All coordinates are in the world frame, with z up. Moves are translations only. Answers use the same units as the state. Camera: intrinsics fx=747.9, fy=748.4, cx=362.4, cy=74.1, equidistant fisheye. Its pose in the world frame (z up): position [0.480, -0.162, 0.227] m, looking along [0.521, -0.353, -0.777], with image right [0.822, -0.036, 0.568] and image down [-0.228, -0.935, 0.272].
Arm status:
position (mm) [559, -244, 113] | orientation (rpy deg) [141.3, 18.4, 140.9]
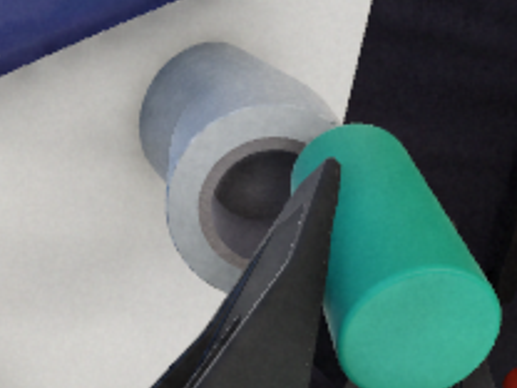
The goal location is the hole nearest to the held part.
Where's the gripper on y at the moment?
-244 mm
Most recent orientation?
[141.3, 18.4, 140.9]
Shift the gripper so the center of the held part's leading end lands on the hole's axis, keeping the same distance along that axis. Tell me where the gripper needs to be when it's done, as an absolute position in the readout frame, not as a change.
[541, -253, 107]
